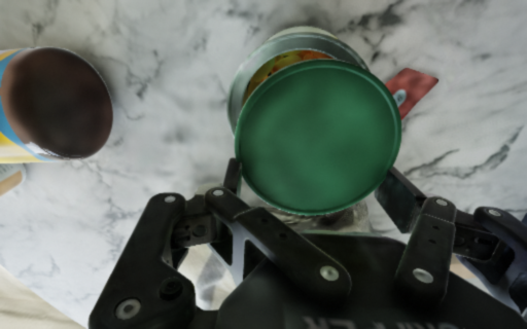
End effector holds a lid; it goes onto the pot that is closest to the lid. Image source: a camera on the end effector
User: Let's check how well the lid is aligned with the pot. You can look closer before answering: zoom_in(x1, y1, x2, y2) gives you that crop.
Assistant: zoom_in(120, 0, 420, 300)
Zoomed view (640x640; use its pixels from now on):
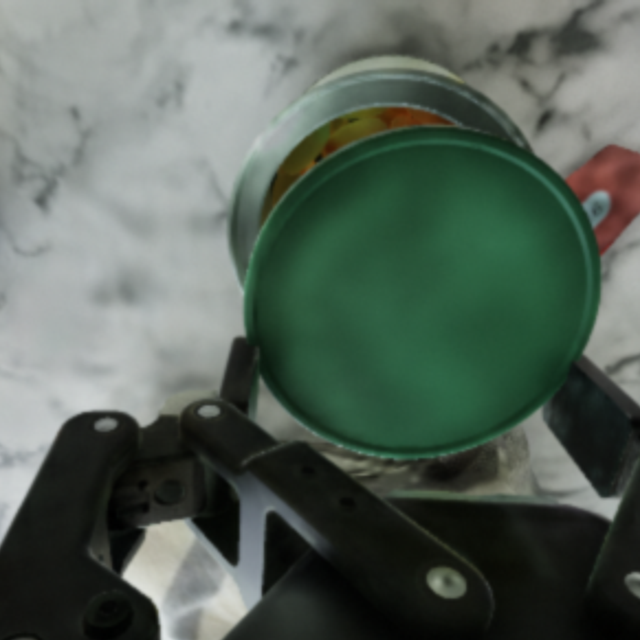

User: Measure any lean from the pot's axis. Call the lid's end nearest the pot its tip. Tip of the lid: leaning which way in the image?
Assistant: Left

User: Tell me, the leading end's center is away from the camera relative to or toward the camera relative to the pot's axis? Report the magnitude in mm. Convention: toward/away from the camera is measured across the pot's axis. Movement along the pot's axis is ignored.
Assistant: Away, 12.6 mm

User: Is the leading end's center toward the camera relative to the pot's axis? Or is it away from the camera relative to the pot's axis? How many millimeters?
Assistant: Away, 12.6 mm

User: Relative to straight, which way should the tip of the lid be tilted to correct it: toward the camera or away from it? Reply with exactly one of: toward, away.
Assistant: toward

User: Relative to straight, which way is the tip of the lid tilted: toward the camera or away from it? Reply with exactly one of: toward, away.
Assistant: away

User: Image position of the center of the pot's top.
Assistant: (379, 244)

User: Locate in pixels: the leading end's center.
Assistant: (417, 307)

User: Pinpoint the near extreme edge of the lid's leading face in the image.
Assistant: (407, 124)

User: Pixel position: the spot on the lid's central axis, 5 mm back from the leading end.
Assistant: (420, 315)

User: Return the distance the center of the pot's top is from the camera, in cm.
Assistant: 16.0 cm

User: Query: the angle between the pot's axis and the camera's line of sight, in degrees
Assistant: 20°

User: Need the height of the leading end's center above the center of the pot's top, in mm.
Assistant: 15.0 mm

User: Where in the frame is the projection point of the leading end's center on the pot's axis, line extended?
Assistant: (379, 265)

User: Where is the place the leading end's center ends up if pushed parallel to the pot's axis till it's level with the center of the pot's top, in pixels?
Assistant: (414, 283)
